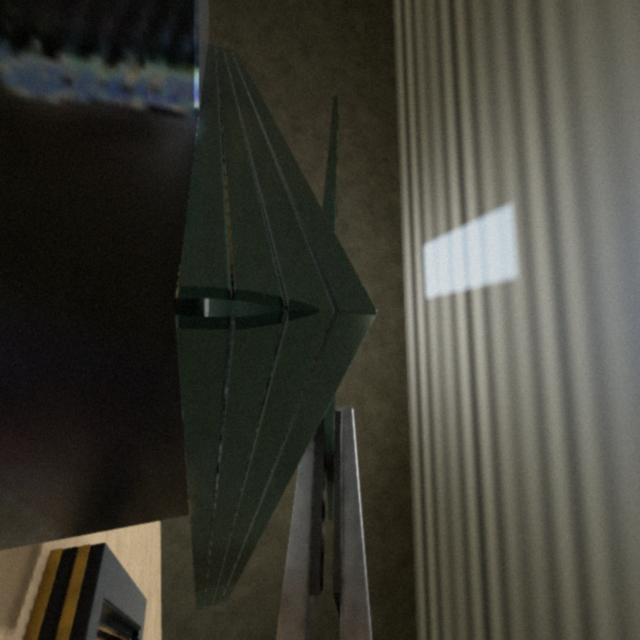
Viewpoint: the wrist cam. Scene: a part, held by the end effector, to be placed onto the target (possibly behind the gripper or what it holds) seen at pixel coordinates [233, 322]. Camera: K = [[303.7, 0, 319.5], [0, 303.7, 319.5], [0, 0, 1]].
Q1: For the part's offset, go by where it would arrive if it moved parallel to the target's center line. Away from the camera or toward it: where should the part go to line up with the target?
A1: Toward it

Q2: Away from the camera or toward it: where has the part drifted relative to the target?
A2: Away from it

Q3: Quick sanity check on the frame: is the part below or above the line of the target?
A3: Above

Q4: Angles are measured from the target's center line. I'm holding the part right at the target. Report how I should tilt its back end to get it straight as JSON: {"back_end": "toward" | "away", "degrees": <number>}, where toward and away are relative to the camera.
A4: {"back_end": "away", "degrees": 24}

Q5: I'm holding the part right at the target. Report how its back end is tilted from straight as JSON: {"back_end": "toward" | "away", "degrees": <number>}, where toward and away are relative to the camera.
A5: {"back_end": "toward", "degrees": 24}

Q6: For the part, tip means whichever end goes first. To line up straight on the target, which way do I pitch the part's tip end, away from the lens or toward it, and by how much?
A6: Toward the lens, 24°
